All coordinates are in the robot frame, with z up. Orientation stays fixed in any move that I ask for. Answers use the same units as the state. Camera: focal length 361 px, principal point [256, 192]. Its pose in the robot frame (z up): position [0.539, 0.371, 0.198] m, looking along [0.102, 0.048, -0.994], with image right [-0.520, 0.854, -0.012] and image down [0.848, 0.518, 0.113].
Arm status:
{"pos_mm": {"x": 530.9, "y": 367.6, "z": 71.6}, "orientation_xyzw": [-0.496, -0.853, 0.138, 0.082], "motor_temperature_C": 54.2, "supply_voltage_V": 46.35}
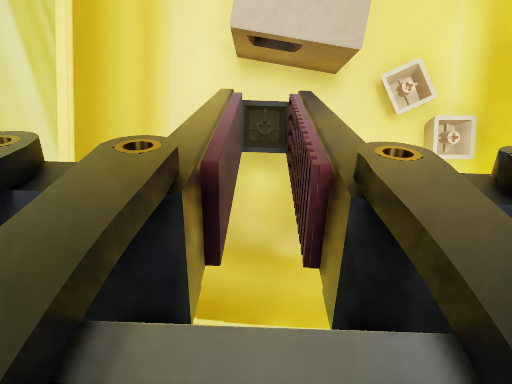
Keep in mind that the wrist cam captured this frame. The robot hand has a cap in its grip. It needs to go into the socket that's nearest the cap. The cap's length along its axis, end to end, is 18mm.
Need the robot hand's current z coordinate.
71.6 mm
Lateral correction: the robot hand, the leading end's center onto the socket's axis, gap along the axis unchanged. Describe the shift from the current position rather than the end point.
{"x": 0.1, "y": -0.3, "z": -0.6}
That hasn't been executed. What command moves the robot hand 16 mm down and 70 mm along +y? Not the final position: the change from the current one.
{"x": 0.0, "y": 70.0, "z": -16.0}
